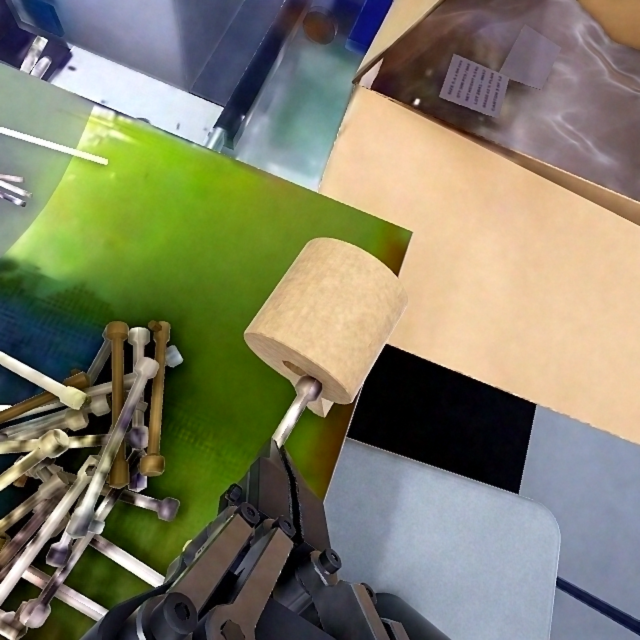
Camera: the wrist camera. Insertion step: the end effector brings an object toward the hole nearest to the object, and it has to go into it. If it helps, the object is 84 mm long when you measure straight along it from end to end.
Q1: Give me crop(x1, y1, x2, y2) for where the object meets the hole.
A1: crop(230, 340, 370, 480)
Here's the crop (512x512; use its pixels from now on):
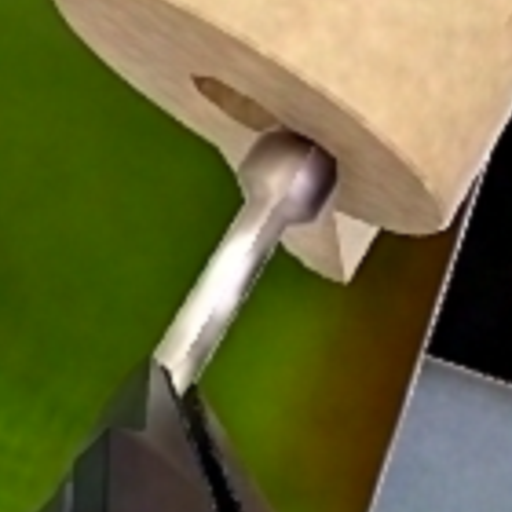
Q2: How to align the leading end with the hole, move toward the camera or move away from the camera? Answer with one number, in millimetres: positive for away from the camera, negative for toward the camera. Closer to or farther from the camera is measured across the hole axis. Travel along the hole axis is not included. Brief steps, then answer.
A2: Leading end at (305, 148), hole at (242, 109)
Gap along the axis ≈ 0.8 mm
Pushed straight in, it lands at (309, 142)
Its miss has a component of 7.7 px toward the camera
Scale that way ≈ 1.88 px/mm
Offset = 7.7 / 1.88 = 4.1 mm
So: 4.1
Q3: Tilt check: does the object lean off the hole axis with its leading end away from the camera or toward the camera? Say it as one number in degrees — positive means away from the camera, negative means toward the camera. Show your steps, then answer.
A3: If it were straight, the object would be seen about 77° from end-on
It's seen about 73° from end-on
Its tail end leans 77 - 73 = 4° toward the camera, so its leading end points away from the camera
So: 4
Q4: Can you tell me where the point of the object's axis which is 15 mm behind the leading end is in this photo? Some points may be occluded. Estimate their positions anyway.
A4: (240, 257)
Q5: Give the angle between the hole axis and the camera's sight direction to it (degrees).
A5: 77°
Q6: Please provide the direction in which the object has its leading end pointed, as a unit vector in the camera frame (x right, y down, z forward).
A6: [0.49, -0.78, 0.40]
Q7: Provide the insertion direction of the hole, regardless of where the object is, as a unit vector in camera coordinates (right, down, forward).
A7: [0.51, -0.79, 0.33]
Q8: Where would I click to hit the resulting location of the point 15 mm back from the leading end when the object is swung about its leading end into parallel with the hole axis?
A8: (238, 258)
